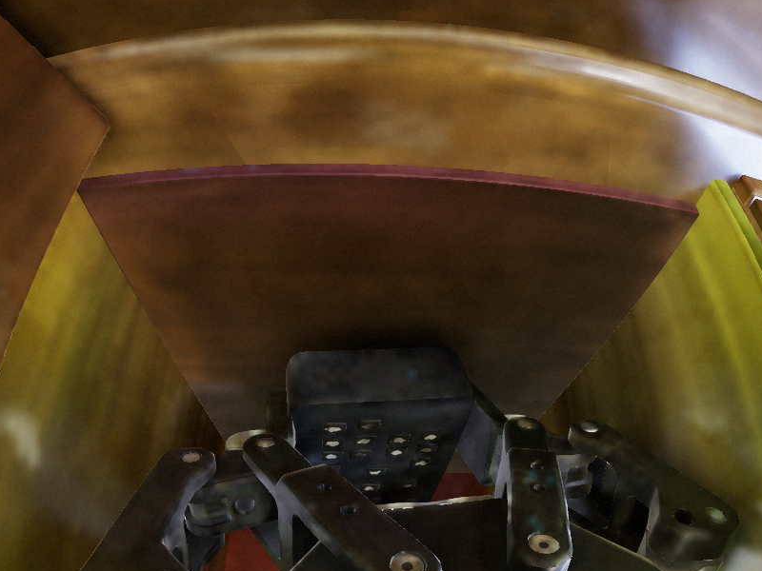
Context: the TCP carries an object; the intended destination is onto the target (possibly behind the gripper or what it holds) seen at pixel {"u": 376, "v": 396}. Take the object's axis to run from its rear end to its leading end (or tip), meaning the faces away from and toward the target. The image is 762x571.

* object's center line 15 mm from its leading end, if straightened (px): (353, 490)
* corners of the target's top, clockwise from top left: (72, 188), (702, 213), (486, 473), (238, 464)
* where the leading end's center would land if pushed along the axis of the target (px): (357, 406)
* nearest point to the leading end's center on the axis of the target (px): (375, 448)
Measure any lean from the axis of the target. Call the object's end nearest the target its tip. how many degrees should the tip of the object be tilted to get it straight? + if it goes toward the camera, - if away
+14°
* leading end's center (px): (355, 456)
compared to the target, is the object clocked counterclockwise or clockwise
clockwise
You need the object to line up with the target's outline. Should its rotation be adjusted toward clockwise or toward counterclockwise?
It should be adjusted toward counterclockwise.
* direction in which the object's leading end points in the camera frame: [-0.04, -0.73, 0.68]
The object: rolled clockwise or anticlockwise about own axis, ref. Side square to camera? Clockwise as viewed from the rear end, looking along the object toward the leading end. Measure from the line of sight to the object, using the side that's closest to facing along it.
clockwise
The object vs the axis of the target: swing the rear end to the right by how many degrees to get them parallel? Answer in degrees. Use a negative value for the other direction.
-9
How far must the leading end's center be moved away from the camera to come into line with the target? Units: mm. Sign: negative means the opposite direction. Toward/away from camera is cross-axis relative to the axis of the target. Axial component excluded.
-11.9
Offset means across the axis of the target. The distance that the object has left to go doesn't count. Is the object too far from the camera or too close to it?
Too far from the camera, by 11.9 mm.
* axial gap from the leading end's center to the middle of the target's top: 23.1 mm
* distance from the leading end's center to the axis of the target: 14.5 mm
